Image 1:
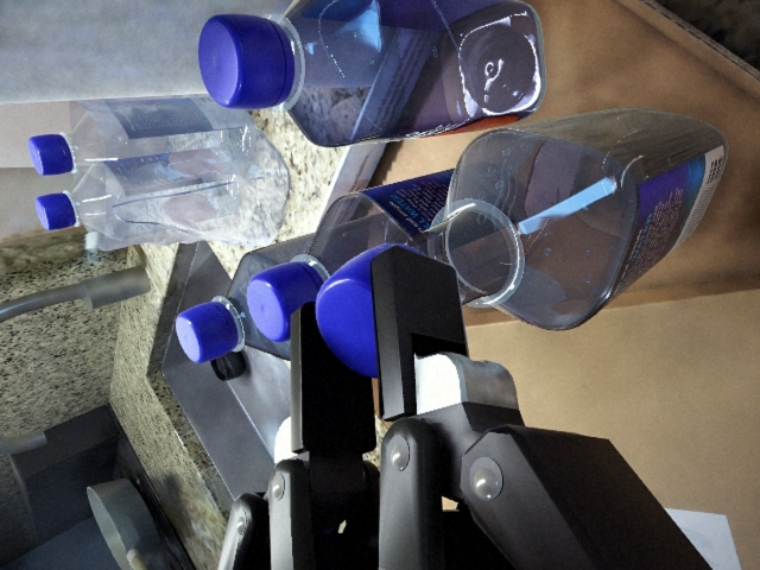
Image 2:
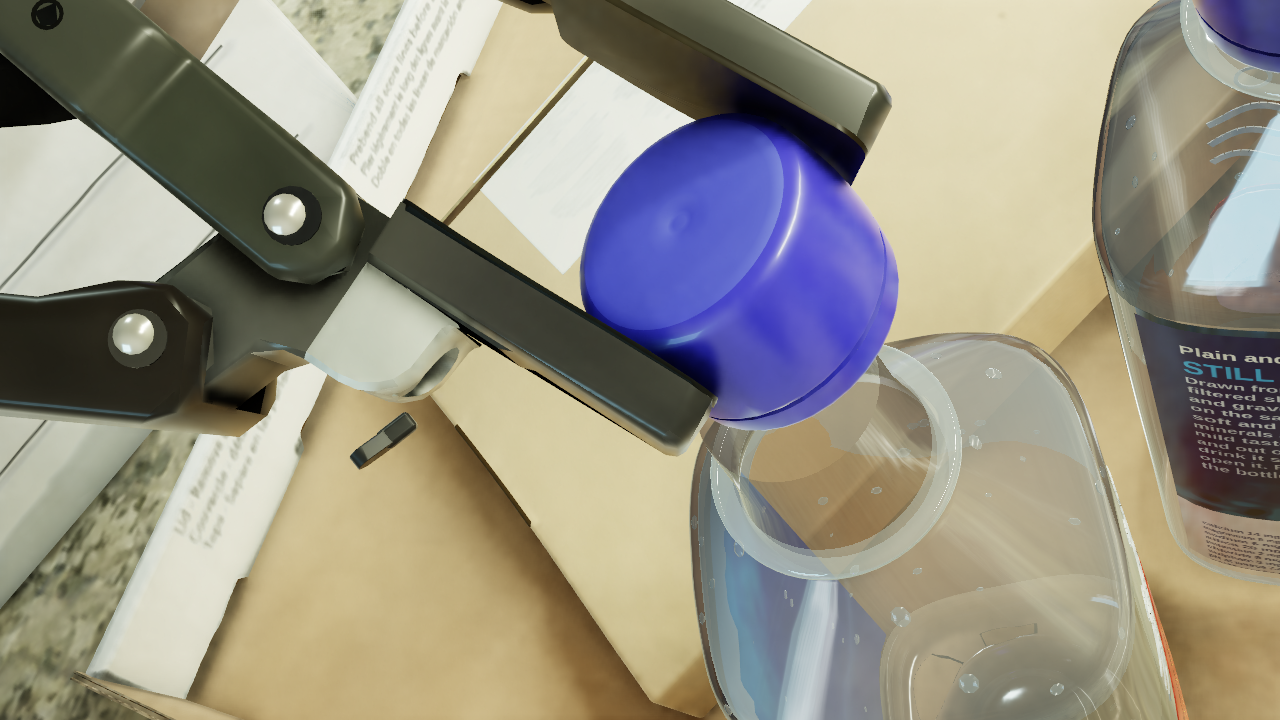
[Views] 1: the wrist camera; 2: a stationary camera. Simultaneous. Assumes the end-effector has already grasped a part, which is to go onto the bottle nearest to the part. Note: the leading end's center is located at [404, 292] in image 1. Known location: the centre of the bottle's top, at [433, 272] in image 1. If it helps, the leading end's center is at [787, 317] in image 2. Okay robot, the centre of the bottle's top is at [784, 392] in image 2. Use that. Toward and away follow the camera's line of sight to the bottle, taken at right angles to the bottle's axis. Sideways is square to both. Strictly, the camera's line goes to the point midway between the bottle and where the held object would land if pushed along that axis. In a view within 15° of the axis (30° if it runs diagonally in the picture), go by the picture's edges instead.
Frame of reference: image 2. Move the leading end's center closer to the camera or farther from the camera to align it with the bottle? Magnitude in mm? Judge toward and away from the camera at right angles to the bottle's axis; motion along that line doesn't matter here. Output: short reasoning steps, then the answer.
Image 2: leading end at [787, 317], bottle at [784, 392]
Image 1: leading end at [404, 292], bottle at [433, 272]
Let g be the gap along the axis, d the offset away from image 2's camera, and s the offset to the right in image 2
s ≈ 5.2 mm
In image 2 it looks 6.7 mm out along the axis: 0.54 g + 0.84 d - 0.03 s = 6.7
In image 1 it looks 1.6 mm across the axis (down is positive): 0.94 d - 0.33 s = 1.6
Solving: g = 7.2 mm, d = 3.5 mm
Answer: closer, 3.5 mm
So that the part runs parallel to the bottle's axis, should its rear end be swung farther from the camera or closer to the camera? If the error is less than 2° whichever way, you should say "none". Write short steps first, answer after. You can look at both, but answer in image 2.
If it were straight, the part would be seen about 35° from end-on
It's seen about 43° from end-on
Its rear end leans 43 - 35 = 8° farther from the camera, so its leading end points closer to the camera
Answer: closer
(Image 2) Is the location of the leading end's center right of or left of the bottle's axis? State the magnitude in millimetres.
right, 5.2 mm
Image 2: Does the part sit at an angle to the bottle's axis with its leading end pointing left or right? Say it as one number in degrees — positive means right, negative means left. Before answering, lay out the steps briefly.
Leading end at [787, 317]
20 mm back along its center line: [689, 231]
If it were straight, that would be at [725, 224]
The difference has a component of 32.7 px left
At about 9.68 px/mm, that's 32.7 / 9.68 = 3.4 mm
Its rear end leans asin(3.4 / 20) = 10° that way, so its leading end points right
Answer: 10
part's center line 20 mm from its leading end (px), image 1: [363, 327]
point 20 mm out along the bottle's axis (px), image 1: [382, 295]
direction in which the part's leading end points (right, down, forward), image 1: [0.53, -0.42, 0.74]
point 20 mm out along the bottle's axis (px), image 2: [724, 309]
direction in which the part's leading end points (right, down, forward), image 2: [0.59, 0.43, 0.68]
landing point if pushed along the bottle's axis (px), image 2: [806, 346]
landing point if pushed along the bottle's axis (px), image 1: [421, 284]
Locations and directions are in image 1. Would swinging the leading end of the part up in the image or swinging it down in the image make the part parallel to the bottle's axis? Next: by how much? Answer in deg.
down, 10°
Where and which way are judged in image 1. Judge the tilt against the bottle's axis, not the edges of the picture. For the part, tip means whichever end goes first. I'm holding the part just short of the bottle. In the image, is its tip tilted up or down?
Up
